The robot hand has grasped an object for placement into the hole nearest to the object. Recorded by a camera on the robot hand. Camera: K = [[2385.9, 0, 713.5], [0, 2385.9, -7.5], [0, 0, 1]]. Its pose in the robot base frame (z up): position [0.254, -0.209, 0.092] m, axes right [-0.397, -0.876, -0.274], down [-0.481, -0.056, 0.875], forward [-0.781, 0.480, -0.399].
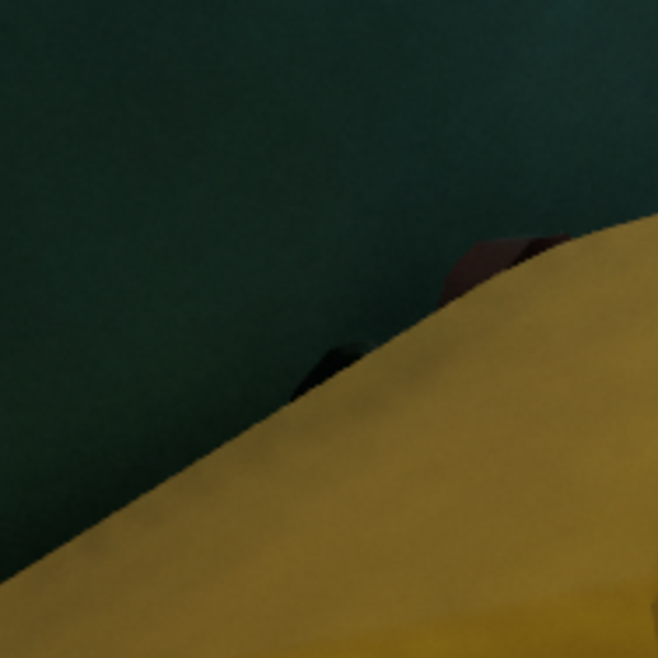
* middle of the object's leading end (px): [502, 340]
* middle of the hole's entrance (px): [347, 462]
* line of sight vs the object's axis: 48 deg
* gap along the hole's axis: 5.9 mm
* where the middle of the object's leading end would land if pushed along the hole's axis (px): [385, 322]
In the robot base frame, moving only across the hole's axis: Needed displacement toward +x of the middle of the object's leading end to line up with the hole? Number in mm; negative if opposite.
-0.7
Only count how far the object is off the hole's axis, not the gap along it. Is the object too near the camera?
No
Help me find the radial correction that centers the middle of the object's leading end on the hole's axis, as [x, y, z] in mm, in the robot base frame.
[-0.7, 0.0, 5.9]
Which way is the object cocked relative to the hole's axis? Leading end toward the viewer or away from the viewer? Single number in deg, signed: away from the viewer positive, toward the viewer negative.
9
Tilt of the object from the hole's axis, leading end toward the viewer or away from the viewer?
away
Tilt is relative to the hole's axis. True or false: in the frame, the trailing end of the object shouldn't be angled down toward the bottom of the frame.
False
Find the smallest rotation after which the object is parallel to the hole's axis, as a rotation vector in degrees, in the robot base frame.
[-5, 0, -11]
